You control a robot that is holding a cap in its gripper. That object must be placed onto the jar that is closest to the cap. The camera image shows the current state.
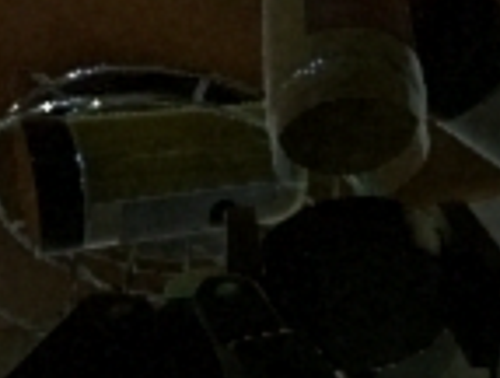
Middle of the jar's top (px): [346, 129]
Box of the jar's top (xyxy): [276, 74, 418, 176]
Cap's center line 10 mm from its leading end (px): [354, 301]
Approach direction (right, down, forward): [0.00, -0.82, 0.57]
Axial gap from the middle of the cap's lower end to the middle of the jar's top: 45.0 mm
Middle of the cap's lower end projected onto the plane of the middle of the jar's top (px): [335, 126]
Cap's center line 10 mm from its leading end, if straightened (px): [352, 306]

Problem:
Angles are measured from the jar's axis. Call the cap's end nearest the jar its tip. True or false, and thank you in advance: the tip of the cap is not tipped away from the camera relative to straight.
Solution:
False

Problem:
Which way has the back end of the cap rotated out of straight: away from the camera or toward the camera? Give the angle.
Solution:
Toward the camera, 10°

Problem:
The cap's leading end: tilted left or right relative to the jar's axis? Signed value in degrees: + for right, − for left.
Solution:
-3
